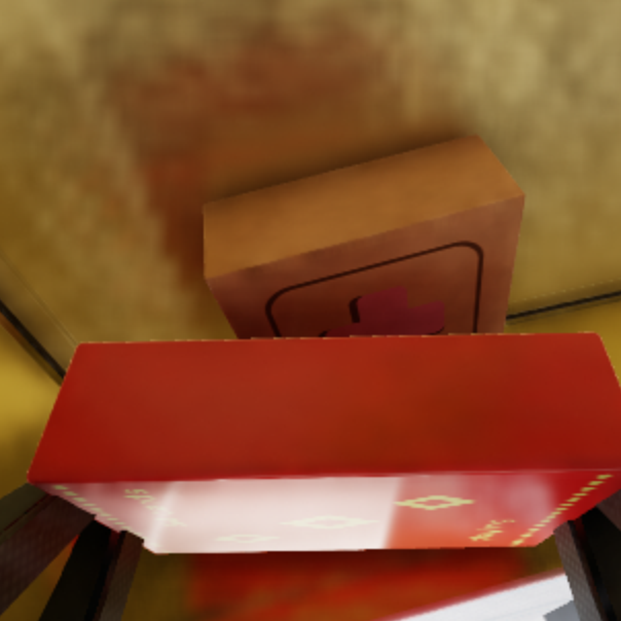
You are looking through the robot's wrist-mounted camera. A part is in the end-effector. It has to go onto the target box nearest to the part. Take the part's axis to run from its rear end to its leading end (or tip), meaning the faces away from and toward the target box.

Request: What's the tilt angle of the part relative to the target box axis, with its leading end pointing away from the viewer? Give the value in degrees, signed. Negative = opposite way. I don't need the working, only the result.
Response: -3

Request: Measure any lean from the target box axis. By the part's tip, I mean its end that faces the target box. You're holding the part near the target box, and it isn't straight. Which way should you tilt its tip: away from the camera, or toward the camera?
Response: away

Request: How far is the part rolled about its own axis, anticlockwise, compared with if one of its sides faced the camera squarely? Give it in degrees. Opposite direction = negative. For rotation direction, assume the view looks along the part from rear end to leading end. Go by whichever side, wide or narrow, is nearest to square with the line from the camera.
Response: 1

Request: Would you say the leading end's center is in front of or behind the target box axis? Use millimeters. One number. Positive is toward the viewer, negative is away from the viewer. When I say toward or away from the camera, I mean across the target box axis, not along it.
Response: -2

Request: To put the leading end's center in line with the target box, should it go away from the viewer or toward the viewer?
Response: Toward

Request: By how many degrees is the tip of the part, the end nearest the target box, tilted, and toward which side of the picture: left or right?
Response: 12° to the right

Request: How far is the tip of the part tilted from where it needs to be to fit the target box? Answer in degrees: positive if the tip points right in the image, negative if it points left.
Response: +12°

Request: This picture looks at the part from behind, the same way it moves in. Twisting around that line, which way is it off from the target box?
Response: Clockwise.
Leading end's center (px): (341, 404)
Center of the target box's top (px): (383, 333)
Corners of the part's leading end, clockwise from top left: (75, 339), (601, 328), (514, 446), (173, 454)
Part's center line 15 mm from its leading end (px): (342, 480)
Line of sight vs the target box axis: 55 deg
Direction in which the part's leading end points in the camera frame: [-0.02, -0.78, 0.63]
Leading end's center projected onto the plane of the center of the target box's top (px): (330, 355)
